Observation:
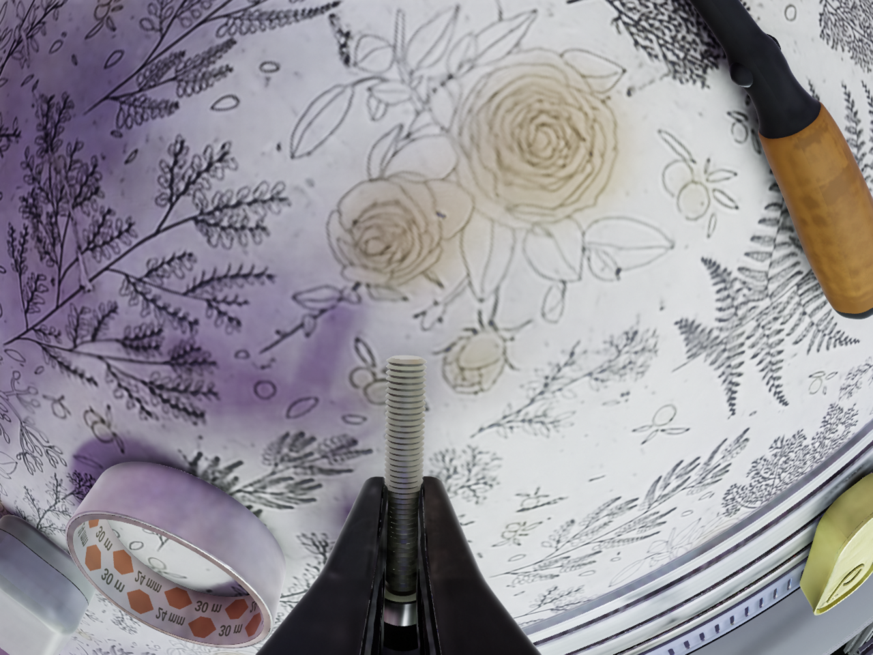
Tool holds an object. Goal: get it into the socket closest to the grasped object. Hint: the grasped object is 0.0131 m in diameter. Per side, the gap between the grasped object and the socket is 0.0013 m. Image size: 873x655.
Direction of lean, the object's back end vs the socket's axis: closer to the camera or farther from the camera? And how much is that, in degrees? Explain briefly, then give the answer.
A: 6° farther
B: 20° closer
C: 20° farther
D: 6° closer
If it were straight, the object would be seen about 30° from end-on
It's seen about 50° from end-on
Its back end leans 50 - 30 = 20° farther from the camera, so its leading end points closer to the camera
Answer: C

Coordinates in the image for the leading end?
(402, 610)

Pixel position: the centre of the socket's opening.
(402, 624)

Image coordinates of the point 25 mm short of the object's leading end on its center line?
(403, 526)

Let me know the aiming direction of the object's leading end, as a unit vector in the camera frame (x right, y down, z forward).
[-0.04, 1.00, 0.08]

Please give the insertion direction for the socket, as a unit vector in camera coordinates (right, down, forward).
[-0.05, 0.91, 0.40]

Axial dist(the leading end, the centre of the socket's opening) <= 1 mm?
No

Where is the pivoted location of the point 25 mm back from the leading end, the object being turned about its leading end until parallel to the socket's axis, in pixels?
(402, 551)

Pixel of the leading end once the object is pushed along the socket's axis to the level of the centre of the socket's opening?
(402, 623)

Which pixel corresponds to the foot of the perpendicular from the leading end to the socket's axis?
(402, 612)
